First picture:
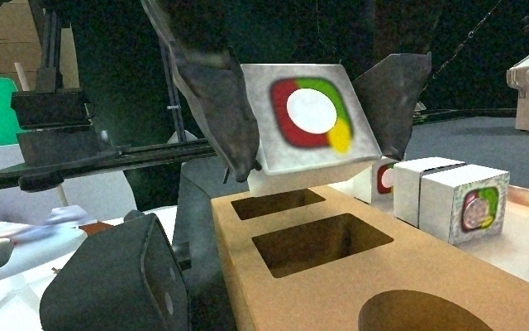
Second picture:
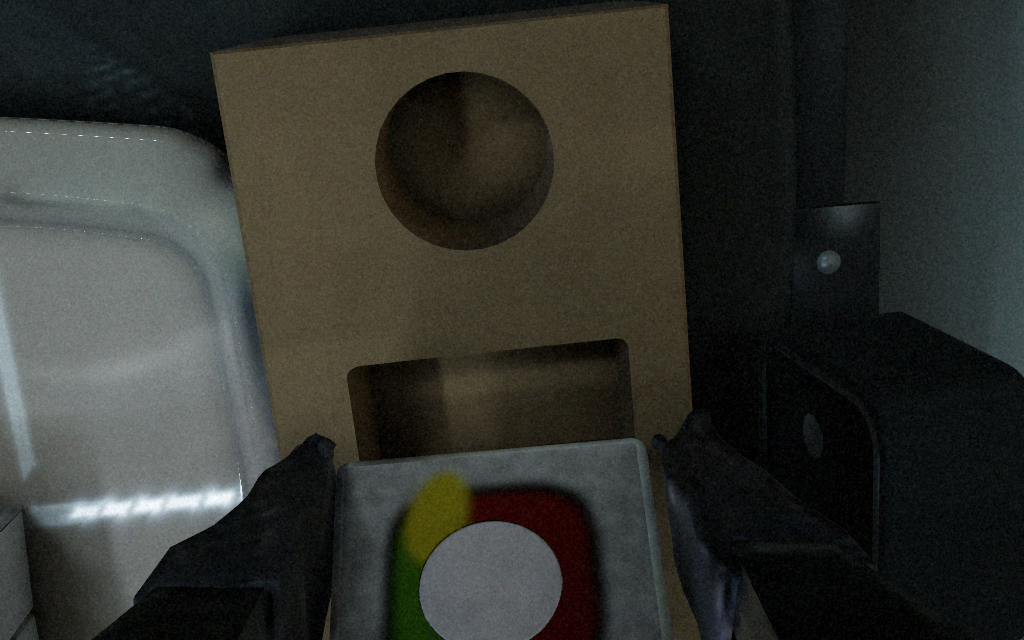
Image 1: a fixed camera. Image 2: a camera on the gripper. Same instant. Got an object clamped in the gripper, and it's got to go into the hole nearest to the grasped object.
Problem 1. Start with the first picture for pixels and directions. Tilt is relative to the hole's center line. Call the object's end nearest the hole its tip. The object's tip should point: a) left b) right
a
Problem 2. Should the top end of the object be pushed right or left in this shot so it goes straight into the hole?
Right.
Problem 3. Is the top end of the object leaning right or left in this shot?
Left.
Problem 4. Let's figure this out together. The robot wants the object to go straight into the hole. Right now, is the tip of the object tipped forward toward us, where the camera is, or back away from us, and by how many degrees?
Forward toward us, 31 degrees.
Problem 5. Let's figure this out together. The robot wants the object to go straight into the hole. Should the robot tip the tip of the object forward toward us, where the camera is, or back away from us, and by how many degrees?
Back away from us, 31 degrees.
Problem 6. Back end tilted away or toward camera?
away
